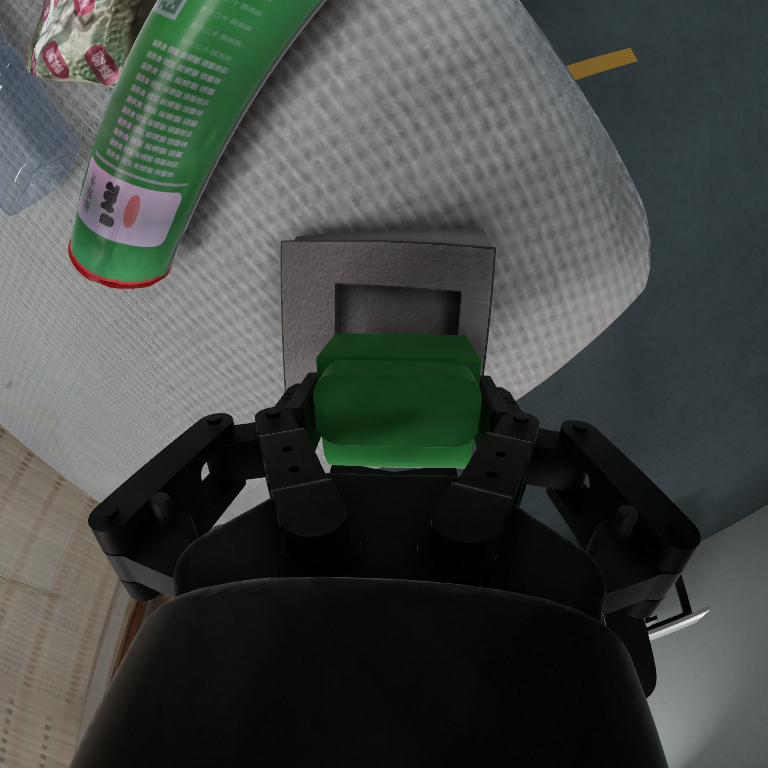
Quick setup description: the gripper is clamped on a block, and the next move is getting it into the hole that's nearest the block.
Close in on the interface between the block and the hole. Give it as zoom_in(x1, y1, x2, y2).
zoom_in(260, 280, 560, 580)
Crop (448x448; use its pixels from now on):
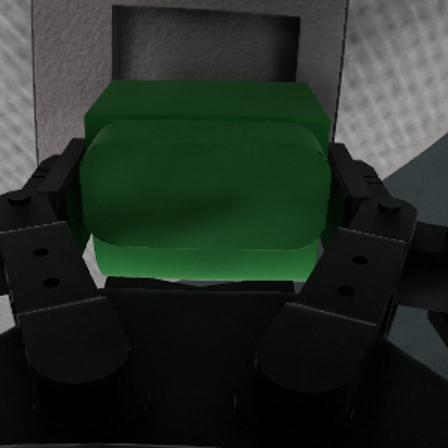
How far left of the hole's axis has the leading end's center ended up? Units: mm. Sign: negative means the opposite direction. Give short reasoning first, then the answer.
Leading end at [208, 168], hole at [199, 99]
Gap along the axis ≈ 11.7 mm
Pushed straight in, it lands at [215, 156]
Its miss has a component of 16.9 px right
Scale that way ≈ 2.92 px/mm
Offset = 16.9 / 2.92 = 5.8 mm
Final answer: -5.8
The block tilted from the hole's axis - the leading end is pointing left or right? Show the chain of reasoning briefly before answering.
Leading end at [208, 168]
50 mm back along its center line: [204, 246]
If it were straight, that would be at [167, 241]
The difference has a component of 36.3 px right
At about 4.04 px/mm, that's 36.3 / 4.04 = 9.0 mm
Its back end leans asin(9.0 / 50) = 10° that way, so its leading end points left
Final answer: left
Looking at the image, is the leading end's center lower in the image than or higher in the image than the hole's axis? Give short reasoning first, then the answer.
Leading end at [208, 168], hole at [199, 99]
Gap along the axis ≈ 11.7 mm
Pushed straight in, it lands at [215, 156]
Its miss has a component of 56.5 px down in the image
Scale that way ≈ 2.84 px/mm
Offset = 56.5 / 2.84 = 19.9 mm
Final answer: lower
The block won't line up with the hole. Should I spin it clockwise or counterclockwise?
Spin it 2° clockwise.
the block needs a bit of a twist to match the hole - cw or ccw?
cw
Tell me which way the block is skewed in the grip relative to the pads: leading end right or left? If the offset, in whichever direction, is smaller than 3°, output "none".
none
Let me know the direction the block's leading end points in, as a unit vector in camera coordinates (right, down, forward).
[0.06, -0.35, 0.93]
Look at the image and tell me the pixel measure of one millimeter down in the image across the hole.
2.9
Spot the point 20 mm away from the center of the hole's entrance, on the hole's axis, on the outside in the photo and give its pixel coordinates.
[185, 114]
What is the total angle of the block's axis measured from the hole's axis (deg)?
10°
